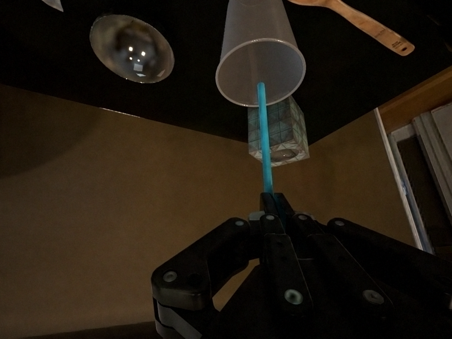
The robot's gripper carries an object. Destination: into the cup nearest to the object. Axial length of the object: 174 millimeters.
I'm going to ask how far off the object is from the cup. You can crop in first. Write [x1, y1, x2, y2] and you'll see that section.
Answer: [140, 0, 350, 210]
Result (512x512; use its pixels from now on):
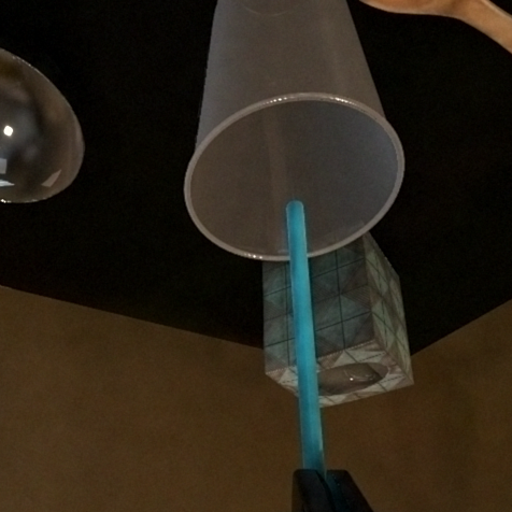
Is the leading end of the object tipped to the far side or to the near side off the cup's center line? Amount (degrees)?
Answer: far side, 0.4°
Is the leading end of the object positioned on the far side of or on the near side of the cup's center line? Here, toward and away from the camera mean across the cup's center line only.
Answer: near side
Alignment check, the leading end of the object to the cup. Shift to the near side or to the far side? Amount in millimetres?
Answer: far side, 15.9 mm
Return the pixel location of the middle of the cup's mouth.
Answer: [291, 193]
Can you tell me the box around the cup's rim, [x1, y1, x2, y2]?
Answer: [189, 100, 398, 258]
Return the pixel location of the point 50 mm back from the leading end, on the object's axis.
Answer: [302, 308]
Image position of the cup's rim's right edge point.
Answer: [398, 177]
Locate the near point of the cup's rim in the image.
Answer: [284, 102]
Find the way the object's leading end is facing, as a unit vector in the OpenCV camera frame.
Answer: [0.00, -0.93, 0.38]
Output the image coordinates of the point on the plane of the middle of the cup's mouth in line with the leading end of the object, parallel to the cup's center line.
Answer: [291, 166]
